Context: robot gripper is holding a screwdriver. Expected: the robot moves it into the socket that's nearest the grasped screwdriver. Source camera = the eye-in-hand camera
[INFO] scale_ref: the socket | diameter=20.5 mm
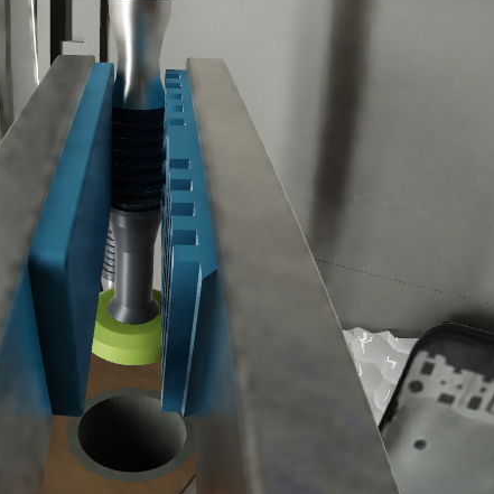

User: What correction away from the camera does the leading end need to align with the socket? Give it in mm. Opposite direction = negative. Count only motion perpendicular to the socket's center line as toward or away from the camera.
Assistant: -8.7
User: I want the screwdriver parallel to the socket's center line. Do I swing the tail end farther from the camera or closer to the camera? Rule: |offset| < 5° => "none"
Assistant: none
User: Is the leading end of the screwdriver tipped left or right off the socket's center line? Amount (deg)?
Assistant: left, 1°
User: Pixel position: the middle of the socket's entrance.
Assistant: (132, 430)
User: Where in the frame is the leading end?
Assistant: (132, 333)
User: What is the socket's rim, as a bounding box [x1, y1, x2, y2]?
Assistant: [77, 394, 186, 472]
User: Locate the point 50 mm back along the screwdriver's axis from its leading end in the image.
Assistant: (138, 57)
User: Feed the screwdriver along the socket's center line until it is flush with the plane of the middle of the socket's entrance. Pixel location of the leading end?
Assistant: (132, 399)
